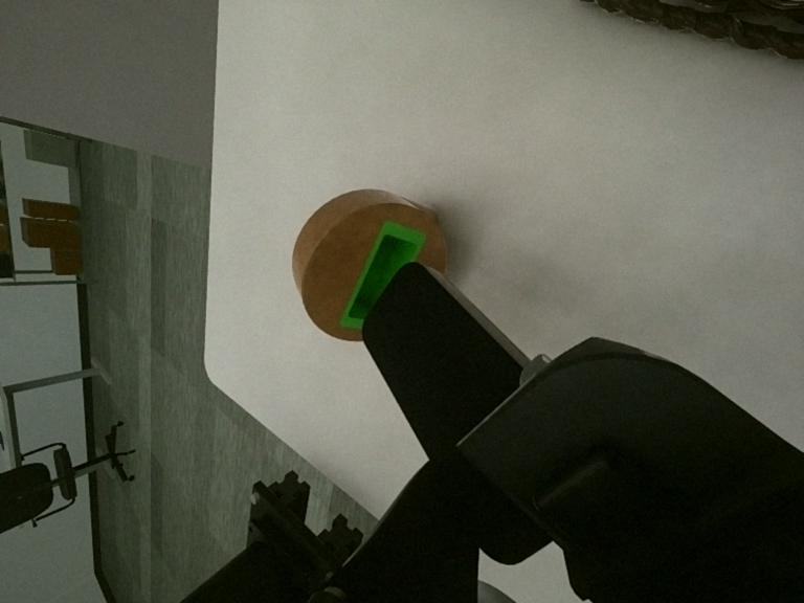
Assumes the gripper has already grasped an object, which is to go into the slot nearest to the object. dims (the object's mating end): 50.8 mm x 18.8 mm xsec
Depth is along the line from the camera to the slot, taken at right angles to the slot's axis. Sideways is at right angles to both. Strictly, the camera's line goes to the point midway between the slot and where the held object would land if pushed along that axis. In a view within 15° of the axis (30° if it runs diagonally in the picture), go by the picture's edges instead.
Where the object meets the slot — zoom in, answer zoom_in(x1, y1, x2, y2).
zoom_in(190, 150, 530, 490)
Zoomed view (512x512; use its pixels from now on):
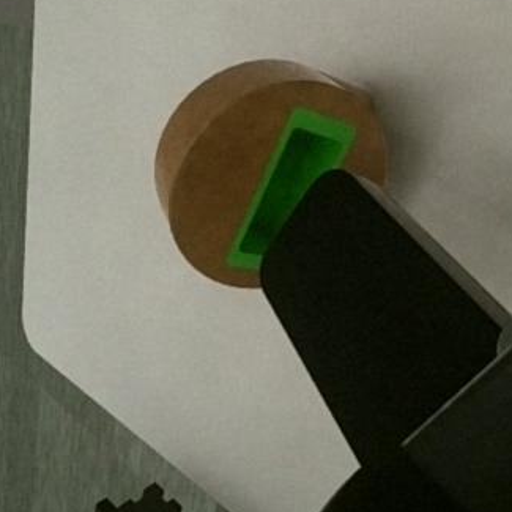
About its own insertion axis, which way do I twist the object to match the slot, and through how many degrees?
Counterclockwise, through 7.8 degrees.
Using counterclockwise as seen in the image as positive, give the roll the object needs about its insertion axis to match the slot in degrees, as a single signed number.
7.8
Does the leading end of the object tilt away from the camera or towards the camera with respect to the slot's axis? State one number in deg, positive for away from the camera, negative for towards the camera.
-5.9
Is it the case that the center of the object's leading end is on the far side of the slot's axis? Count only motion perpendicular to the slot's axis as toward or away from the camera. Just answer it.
no
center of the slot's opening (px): (289, 198)
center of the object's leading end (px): (306, 220)
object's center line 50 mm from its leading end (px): (387, 328)
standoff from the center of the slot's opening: 22 mm
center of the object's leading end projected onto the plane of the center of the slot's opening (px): (282, 190)
